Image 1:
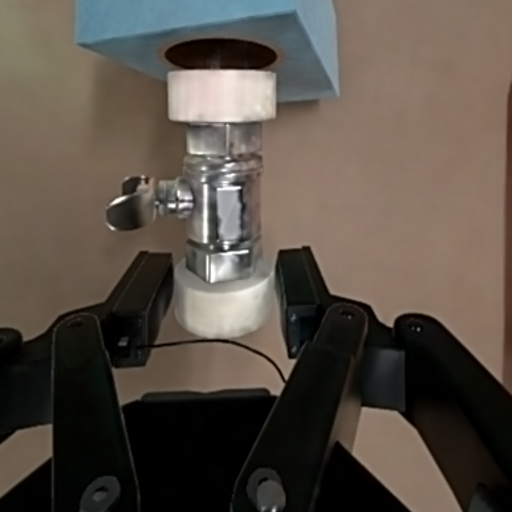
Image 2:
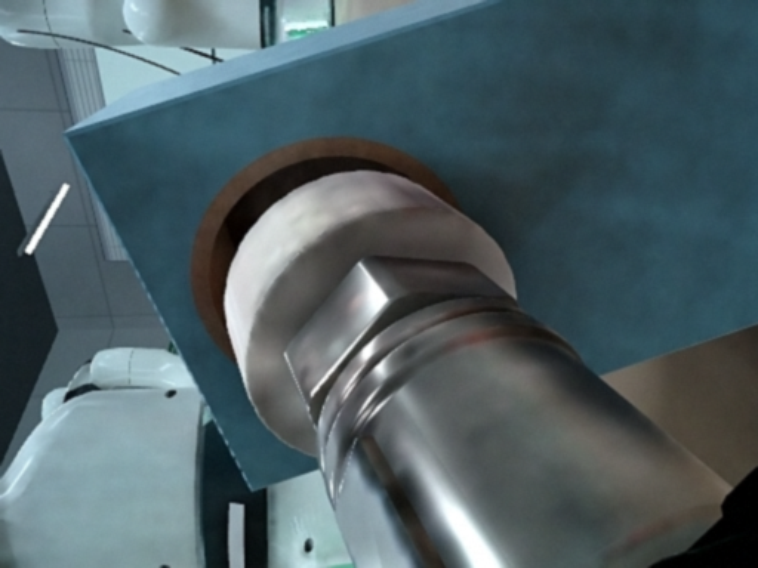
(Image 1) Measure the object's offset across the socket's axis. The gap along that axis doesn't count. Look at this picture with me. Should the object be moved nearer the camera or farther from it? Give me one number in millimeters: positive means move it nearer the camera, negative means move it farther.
+2 mm

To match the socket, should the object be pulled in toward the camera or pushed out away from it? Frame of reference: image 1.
Pulled in

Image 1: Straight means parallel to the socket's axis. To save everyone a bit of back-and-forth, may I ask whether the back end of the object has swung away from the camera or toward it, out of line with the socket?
Away

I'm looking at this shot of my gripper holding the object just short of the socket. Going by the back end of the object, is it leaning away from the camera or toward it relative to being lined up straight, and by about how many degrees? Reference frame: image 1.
Away from the camera, 12°

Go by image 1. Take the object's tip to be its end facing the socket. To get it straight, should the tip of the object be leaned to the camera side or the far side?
Lean it 12° to the far side.
